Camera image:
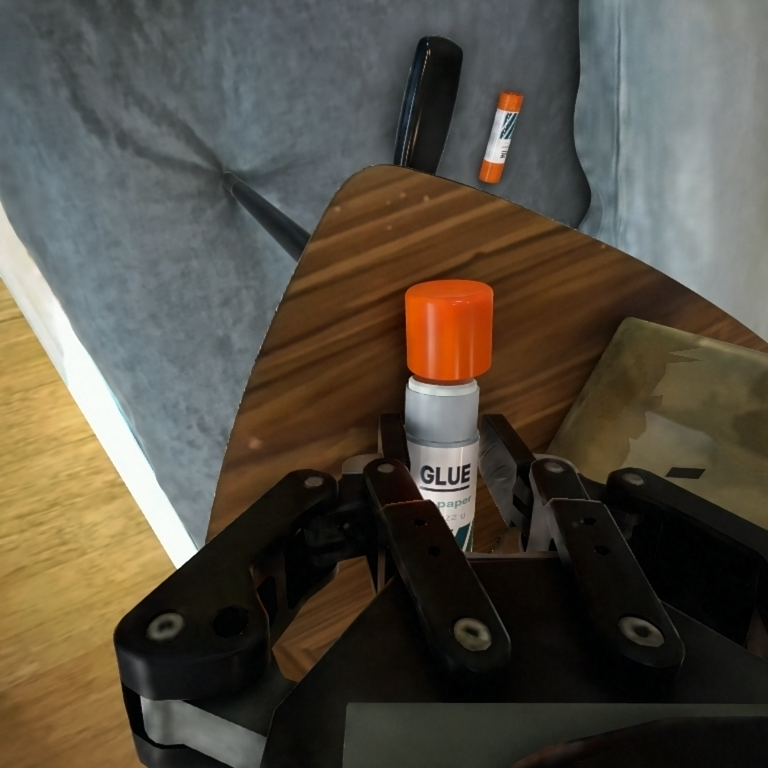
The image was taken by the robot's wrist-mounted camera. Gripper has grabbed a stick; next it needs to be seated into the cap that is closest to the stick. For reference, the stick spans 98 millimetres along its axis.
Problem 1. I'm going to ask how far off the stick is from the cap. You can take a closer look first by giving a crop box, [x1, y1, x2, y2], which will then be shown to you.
[350, 320, 560, 530]
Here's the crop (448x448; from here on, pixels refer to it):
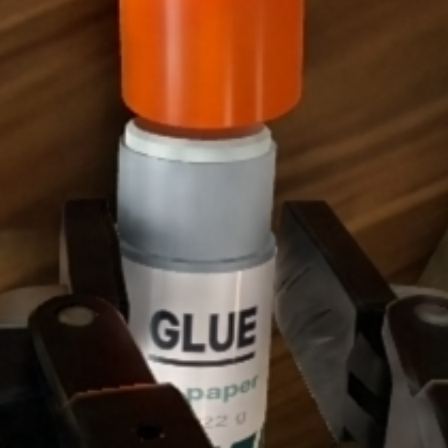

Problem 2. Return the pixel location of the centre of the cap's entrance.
[211, 93]

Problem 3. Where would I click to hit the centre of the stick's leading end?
[198, 122]

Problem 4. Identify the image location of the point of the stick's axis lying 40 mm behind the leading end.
[188, 355]

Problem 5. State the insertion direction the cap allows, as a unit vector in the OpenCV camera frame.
[-0.06, -0.91, -0.40]

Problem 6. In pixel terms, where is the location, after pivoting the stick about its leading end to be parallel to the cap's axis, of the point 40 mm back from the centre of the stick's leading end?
[200, 336]

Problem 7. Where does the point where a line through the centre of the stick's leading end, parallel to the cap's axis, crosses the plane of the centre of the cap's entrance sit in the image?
[197, 94]

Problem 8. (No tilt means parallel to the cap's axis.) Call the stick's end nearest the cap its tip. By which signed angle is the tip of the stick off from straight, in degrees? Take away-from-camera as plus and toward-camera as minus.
+9°

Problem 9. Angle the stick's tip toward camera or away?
toward

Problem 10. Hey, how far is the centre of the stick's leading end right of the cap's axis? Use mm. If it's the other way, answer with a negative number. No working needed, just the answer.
-2

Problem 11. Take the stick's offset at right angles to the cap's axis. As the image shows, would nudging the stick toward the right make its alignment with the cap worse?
No

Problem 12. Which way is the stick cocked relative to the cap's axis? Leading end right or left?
Right

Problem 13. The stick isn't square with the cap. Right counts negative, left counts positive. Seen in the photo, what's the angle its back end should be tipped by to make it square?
-3°
